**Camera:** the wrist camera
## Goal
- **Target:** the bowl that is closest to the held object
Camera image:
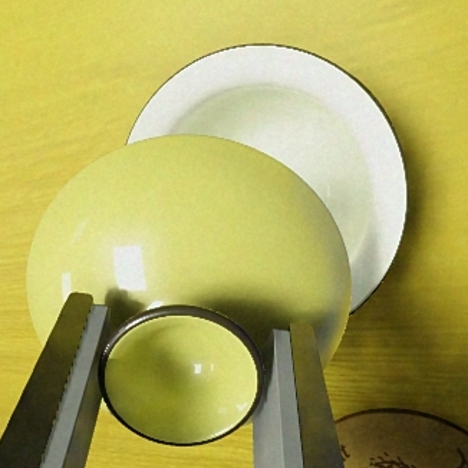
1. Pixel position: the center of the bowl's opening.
(246, 214)
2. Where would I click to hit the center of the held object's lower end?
(188, 305)
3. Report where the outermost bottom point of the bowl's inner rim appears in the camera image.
(241, 338)
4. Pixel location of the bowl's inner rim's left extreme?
(124, 205)
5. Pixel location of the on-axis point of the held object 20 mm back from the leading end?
(184, 348)
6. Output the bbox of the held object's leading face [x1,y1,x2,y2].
[28, 135, 349, 429]
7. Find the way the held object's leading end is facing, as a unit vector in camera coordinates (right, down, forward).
[0.01, -0.41, 0.91]
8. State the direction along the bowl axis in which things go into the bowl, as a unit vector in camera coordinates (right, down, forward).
[0.35, -0.37, 0.86]
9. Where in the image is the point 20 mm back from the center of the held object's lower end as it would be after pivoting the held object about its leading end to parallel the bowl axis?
(150, 343)
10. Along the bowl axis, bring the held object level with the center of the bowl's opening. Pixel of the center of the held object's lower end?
(237, 256)
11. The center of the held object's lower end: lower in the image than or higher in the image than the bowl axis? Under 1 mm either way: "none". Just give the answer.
lower
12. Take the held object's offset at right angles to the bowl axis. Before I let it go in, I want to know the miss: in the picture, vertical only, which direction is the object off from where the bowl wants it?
Down
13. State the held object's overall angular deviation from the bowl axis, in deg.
20
